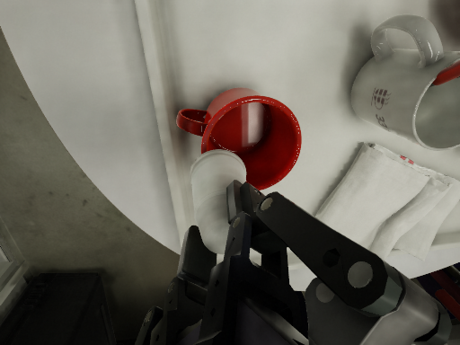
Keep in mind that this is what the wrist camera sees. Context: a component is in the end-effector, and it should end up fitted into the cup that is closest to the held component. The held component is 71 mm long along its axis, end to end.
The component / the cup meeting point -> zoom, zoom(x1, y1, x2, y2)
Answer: zoom(80, 60, 340, 320)
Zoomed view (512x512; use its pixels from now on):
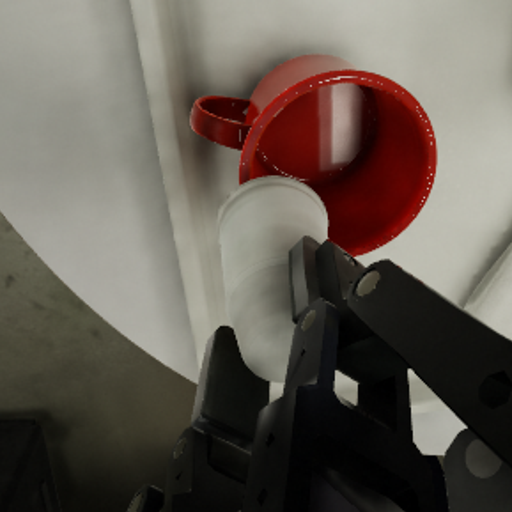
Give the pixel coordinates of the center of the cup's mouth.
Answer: (341, 175)
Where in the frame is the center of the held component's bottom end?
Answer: (272, 225)
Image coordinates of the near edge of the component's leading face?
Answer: (253, 178)
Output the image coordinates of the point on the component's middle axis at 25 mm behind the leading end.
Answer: (277, 261)
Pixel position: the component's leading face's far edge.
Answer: (288, 267)
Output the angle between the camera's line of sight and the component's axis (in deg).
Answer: 32
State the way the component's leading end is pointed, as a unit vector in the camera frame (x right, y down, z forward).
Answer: [-0.12, -0.52, 0.84]
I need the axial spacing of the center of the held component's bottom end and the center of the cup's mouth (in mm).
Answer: 26
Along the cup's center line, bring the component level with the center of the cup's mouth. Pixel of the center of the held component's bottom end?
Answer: (267, 198)
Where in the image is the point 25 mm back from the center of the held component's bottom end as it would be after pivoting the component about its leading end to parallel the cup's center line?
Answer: (277, 258)
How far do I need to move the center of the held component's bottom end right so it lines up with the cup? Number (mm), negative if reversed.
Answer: 35
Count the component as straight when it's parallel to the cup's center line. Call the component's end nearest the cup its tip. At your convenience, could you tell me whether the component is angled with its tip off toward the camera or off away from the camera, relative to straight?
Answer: Toward
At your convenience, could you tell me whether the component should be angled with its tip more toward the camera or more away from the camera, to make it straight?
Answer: Away
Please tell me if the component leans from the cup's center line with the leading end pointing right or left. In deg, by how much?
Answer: 1° right
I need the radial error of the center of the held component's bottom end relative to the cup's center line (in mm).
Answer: 35
